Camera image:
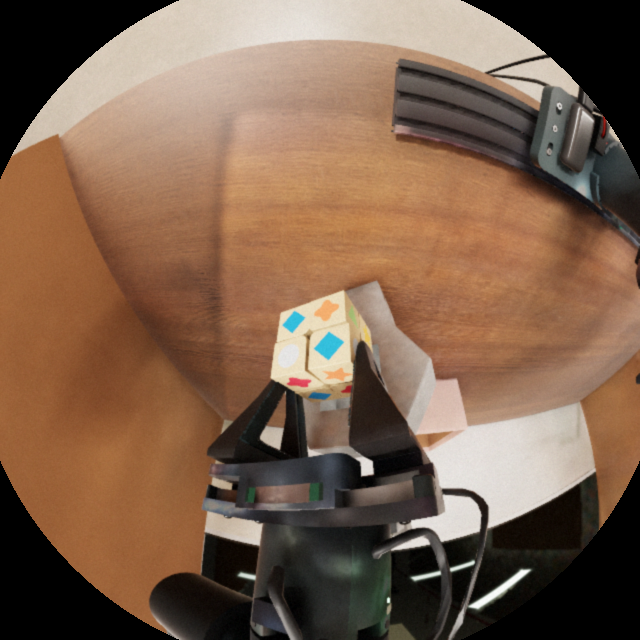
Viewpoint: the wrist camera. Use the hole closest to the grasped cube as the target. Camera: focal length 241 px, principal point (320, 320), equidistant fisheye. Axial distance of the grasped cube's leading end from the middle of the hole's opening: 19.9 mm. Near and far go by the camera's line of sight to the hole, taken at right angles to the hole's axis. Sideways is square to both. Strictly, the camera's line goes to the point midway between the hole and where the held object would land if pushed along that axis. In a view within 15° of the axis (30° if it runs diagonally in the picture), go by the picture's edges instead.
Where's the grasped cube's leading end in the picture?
(342, 366)

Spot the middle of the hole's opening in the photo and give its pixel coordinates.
(349, 377)

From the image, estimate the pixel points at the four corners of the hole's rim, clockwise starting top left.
(323, 357), (378, 343), (383, 401), (319, 411)

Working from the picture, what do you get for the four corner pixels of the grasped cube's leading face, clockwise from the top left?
(313, 346), (370, 330), (377, 391), (312, 403)

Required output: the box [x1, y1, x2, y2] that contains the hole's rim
[319, 343, 383, 411]

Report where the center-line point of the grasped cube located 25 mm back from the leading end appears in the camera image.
(327, 352)

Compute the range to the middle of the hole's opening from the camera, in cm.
19.7 cm

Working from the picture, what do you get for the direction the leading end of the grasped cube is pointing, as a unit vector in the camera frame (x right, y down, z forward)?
[0.47, 0.54, 0.70]

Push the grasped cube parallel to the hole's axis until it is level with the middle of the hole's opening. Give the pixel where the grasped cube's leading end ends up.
(352, 378)

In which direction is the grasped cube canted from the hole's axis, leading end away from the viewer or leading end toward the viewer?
away

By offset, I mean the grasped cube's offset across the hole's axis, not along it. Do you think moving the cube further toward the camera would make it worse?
Yes

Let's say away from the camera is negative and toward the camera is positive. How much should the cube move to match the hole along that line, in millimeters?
-2 mm
